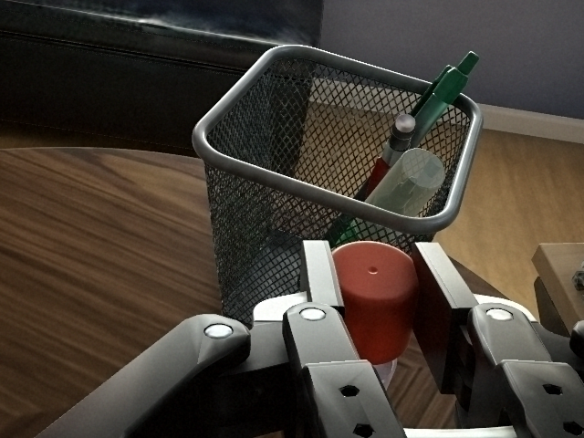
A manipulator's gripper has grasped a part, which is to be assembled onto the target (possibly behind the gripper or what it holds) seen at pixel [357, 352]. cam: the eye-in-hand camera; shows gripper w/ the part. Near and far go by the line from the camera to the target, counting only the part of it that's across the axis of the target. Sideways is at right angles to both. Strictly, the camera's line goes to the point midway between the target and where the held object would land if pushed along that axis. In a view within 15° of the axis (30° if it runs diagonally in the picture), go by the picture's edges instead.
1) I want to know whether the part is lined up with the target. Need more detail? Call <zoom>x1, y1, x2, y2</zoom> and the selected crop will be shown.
<zoom>320, 230, 500, 410</zoom>
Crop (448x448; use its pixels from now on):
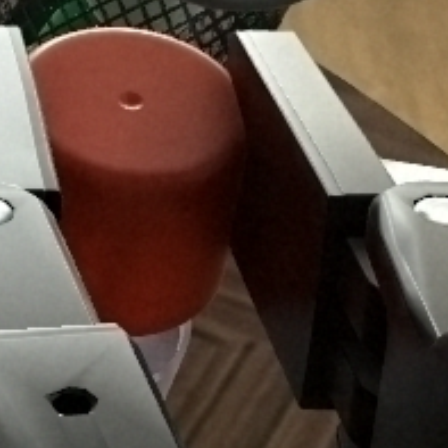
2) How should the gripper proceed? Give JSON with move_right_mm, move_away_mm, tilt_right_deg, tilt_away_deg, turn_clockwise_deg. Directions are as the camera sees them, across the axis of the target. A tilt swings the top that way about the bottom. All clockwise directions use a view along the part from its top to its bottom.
{"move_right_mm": 0.8, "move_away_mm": 0.3, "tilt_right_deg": 7, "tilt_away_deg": -4, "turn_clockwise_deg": 0}
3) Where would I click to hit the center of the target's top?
[92, 305]
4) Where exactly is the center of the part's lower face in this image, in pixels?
[105, 246]
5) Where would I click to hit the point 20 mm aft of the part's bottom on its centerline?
[129, 111]
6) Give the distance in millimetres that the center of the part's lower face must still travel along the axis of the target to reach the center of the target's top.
10.8 mm
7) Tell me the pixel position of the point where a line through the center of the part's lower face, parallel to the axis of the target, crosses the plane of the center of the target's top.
[85, 304]
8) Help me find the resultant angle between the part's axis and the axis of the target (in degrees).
8°
